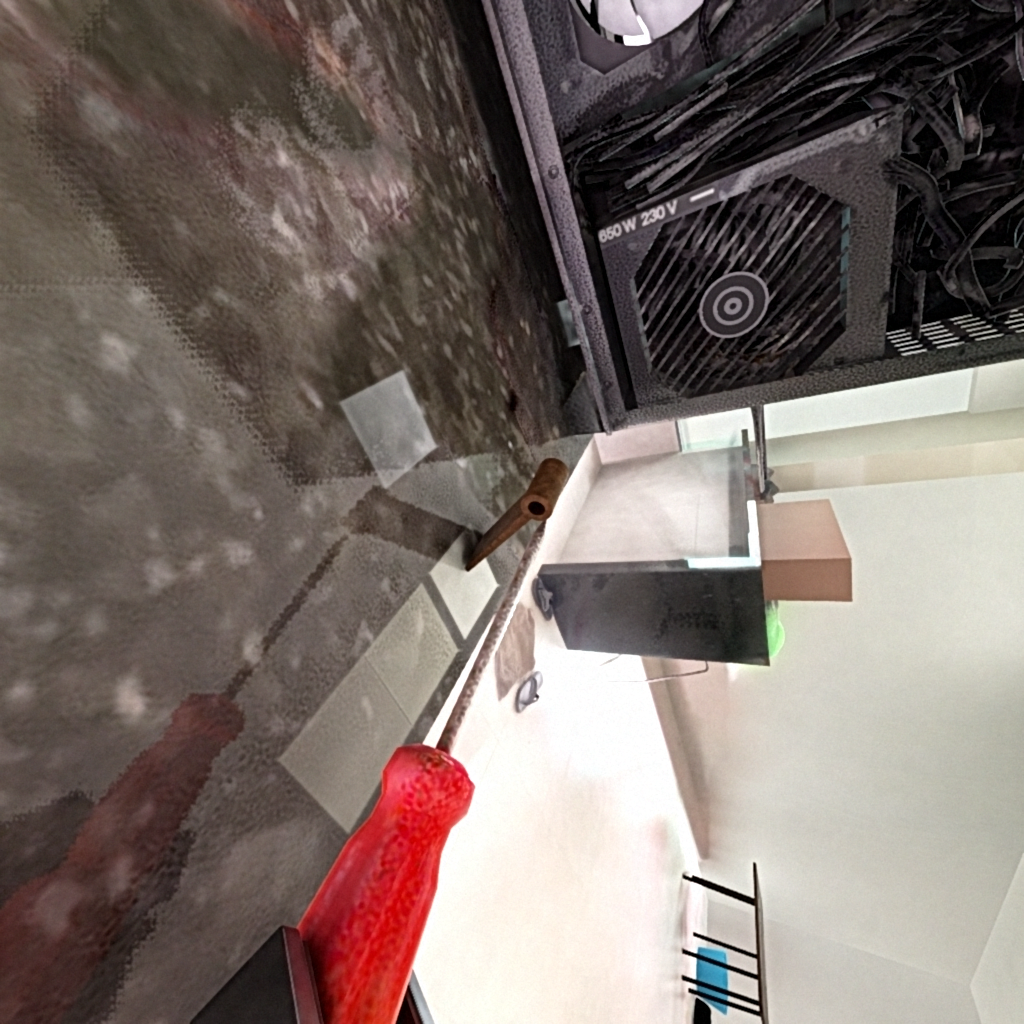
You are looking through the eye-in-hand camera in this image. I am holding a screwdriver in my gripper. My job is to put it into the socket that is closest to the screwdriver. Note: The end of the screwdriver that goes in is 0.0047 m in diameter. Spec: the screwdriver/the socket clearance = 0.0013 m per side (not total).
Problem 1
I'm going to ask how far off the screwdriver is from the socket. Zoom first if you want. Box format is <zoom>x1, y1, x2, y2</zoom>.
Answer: <zoom>490, 470, 590, 570</zoom>
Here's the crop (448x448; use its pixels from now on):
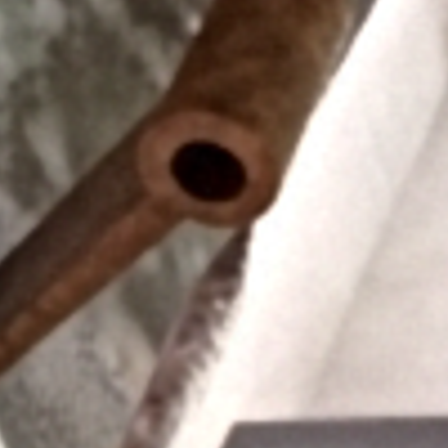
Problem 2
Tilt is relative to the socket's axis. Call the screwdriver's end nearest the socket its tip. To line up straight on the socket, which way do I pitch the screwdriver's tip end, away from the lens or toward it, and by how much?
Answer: Away from the lens, 4.4°
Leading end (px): [248, 225]
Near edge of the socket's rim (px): [219, 144]
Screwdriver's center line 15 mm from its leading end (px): [193, 350]
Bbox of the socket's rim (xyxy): [170, 140, 246, 203]
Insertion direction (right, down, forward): [0.33, -0.64, 0.69]
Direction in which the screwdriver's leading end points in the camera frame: [0.36, -0.68, 0.64]
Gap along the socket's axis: 4.5 mm
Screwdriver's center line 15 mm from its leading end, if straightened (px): [198, 343]
